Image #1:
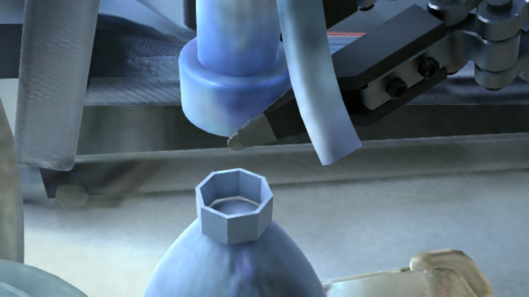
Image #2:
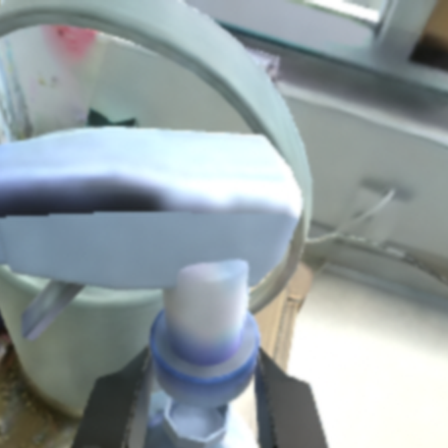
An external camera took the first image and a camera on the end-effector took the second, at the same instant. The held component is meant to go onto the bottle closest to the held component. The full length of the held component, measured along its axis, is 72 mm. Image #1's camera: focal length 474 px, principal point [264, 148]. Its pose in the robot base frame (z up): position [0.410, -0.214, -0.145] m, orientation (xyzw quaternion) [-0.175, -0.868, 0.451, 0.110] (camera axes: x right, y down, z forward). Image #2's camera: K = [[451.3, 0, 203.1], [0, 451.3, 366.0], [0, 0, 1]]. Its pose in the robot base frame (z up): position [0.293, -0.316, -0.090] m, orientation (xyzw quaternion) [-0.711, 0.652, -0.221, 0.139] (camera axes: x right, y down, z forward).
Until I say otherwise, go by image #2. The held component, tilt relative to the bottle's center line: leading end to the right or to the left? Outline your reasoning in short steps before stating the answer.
Leading end at [204, 362]
50 mm back along its center line: [206, 246]
If it were straight, that would be at [234, 252]
The difference has a component of 28.1 px to the left
At about 4.46 px/mm, that's 28.1 / 4.46 = 6.3 mm
Its back end leans asin(6.3 / 50) = 7° that way, so its leading end points to the right
Answer: Right
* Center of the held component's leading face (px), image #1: [236, 102]
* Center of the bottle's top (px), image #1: [234, 191]
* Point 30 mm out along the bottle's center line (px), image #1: [233, 116]
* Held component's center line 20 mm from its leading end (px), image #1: [238, 42]
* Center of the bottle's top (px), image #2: [198, 409]
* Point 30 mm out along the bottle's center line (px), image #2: [209, 373]
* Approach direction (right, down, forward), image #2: [-0.13, 0.49, 0.86]
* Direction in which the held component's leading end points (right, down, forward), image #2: [-0.01, 0.52, 0.86]
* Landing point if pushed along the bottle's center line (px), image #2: [191, 409]
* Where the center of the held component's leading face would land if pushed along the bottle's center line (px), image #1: [236, 196]
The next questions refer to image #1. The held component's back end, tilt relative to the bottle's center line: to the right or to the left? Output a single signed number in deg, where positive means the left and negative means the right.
-1
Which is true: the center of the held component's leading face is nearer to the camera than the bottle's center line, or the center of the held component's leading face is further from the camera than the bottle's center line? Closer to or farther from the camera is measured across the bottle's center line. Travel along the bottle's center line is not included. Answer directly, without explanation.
Nearer
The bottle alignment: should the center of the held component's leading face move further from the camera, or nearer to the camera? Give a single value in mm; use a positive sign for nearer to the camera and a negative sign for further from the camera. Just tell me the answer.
-2.6
